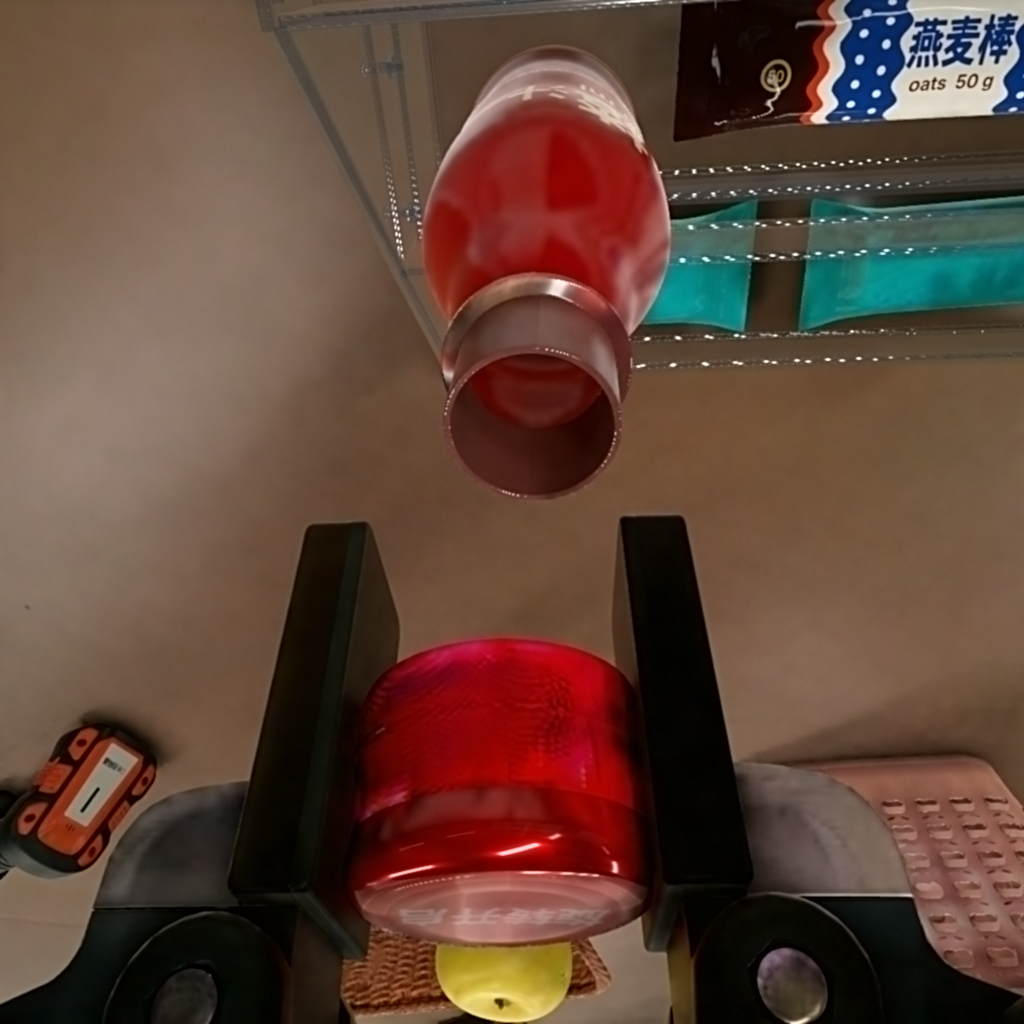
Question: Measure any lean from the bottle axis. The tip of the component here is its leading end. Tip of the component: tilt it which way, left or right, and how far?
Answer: 5° to the right
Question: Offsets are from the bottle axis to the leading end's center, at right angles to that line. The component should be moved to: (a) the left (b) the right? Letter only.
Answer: b
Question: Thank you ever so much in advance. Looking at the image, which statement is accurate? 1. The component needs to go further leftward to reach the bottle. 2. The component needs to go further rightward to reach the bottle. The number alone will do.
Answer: 2
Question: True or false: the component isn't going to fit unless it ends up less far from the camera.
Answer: True
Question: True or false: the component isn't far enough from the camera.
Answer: False
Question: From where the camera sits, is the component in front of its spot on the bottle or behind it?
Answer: behind
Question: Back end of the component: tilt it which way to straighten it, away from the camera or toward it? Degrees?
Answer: Toward the camera, 11°
